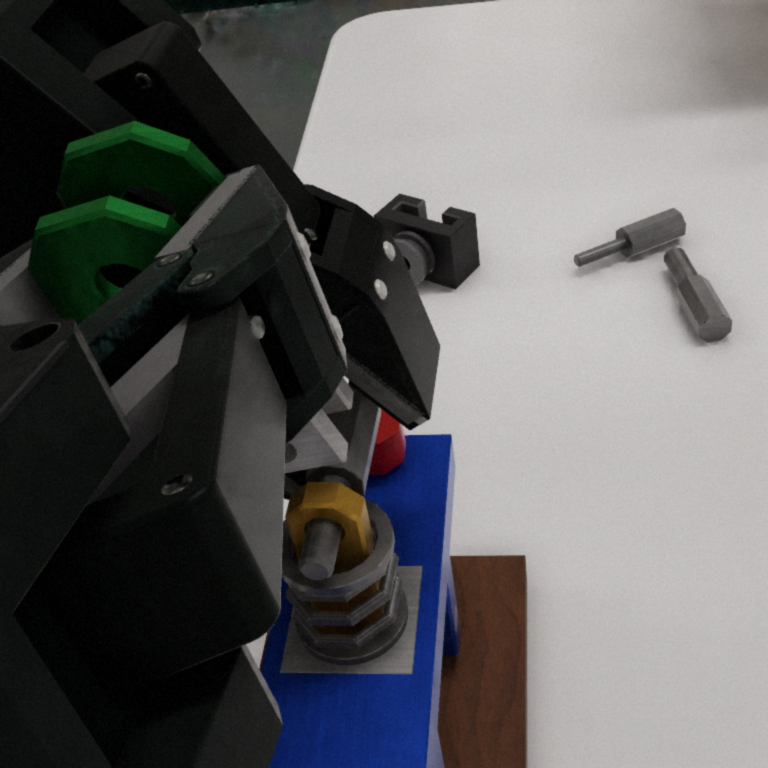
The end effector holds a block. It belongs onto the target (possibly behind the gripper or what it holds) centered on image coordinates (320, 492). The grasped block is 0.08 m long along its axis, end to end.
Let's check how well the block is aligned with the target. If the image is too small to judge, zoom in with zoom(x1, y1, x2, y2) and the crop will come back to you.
zoom(190, 360, 390, 560)
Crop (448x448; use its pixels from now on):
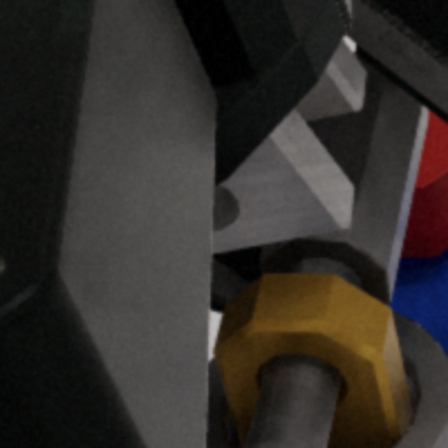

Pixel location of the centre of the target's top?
(291, 296)

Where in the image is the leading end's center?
(243, 173)

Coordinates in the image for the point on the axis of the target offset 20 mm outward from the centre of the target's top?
(256, 156)

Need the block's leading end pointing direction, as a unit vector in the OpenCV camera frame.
[0.39, 0.59, 0.70]

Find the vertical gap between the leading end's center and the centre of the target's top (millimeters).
15.7 mm

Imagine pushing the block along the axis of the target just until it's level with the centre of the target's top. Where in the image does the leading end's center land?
(271, 281)

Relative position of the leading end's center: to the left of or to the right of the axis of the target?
left

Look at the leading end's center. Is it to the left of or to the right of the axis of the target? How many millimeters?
left, 1.7 mm

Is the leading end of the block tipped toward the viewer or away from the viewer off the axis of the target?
away

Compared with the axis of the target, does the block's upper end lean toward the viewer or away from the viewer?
toward

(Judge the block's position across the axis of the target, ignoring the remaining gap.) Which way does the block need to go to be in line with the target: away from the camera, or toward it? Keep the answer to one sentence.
It needs to go toward the camera.

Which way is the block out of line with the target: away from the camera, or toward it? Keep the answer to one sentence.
It is out of line away from the camera.
